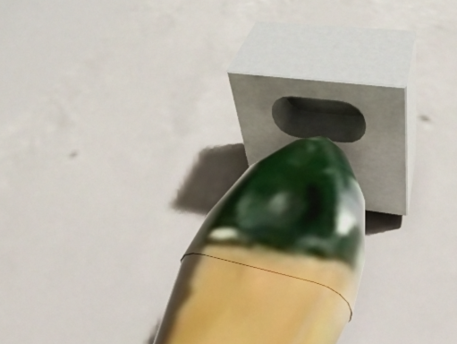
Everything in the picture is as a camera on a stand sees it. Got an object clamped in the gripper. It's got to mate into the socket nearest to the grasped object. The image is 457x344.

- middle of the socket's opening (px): (318, 119)
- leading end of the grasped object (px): (324, 141)
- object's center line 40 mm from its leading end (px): (265, 283)
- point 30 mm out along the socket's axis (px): (284, 216)
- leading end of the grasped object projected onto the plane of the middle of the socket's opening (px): (326, 132)
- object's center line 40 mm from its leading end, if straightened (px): (277, 287)
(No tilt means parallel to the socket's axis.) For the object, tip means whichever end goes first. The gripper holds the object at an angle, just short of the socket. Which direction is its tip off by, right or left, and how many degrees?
Right, 4 degrees
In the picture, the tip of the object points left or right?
right
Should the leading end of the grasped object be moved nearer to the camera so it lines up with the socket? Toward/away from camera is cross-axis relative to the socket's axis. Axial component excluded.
yes
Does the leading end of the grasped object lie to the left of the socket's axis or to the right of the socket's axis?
right
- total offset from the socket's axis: 4.8 mm
